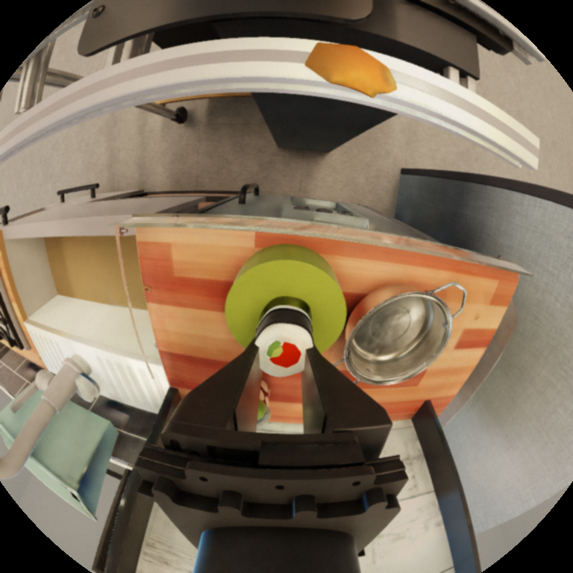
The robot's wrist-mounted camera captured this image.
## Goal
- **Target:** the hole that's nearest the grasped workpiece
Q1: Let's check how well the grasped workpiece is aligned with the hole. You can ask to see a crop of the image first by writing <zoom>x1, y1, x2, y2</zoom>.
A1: <zoom>230, 270, 350, 390</zoom>
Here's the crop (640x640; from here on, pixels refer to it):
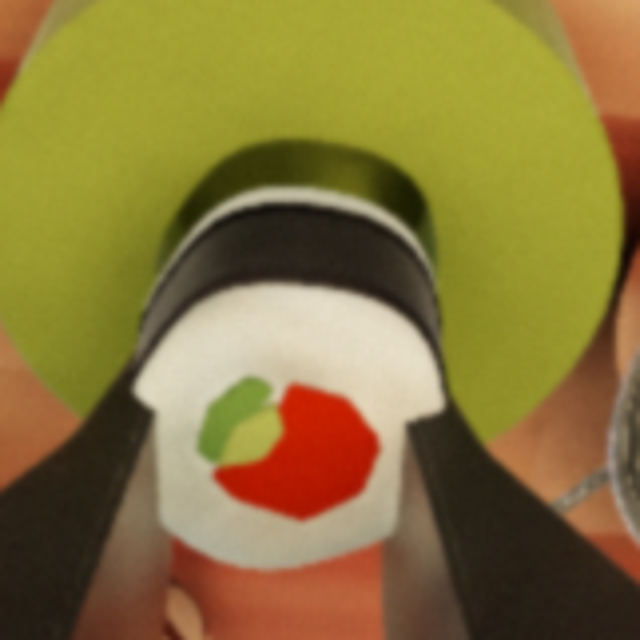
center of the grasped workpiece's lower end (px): [290, 313]
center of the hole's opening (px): [296, 259]
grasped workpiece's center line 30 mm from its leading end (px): [280, 444]
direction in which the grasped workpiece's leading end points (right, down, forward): [0.02, -0.26, 0.97]
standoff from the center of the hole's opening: 11.8 mm
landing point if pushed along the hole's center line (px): [293, 258]

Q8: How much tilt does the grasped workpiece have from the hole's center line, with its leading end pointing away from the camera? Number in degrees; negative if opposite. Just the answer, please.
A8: 11

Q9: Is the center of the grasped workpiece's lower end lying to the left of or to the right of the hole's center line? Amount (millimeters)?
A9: left, 0.4 mm
